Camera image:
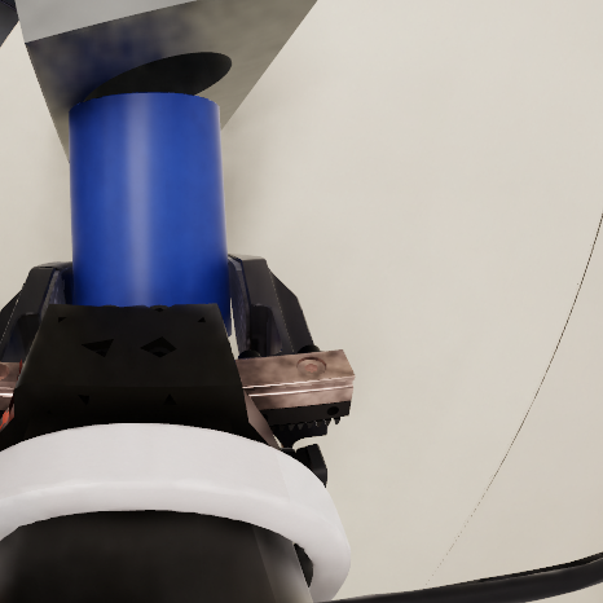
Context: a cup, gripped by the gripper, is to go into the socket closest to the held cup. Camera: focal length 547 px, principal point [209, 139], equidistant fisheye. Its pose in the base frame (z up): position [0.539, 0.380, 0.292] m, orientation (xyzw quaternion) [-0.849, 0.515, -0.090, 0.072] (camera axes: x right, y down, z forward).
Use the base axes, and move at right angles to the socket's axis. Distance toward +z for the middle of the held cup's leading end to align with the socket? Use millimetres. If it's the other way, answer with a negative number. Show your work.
Move to the right ≈ 6.8 mm, along [0.71, -0.70, 0.06]
Move further from the camera ≈ 1.1 mm, along [0.04, -0.04, -1.00]
z: 6.8 × 0.06 + 1.1 × -1.0 = -0.7 mm
Answer: -0.7

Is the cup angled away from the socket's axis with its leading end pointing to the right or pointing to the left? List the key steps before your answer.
Leading end at [144, 111]
50 mm back along its center line: [150, 263]
If it were straight, that would be at [191, 256]
The difference has a component of 41.1 px to the left
At about 3.11 px/mm, that's 41.1 / 3.11 = 13.2 mm
Its rear end leans asin(13.2 / 50) = 15° that way, so its leading end points to the right
Answer: right

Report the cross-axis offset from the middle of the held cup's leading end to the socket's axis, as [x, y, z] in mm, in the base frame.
[4.9, -4.8, -0.7]

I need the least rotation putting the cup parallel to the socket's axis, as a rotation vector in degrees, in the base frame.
[-2, 2, 15]

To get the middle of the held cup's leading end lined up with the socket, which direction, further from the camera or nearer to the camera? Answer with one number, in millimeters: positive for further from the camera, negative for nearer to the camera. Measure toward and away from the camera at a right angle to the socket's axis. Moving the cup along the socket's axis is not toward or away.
1.1

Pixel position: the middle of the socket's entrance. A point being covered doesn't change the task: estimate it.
[157, 88]

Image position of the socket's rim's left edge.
[83, 112]

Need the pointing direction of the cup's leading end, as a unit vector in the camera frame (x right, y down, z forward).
[-0.06, -0.98, 0.17]

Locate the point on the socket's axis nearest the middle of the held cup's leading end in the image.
[163, 106]

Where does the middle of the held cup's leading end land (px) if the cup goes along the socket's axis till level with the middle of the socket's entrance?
[138, 93]
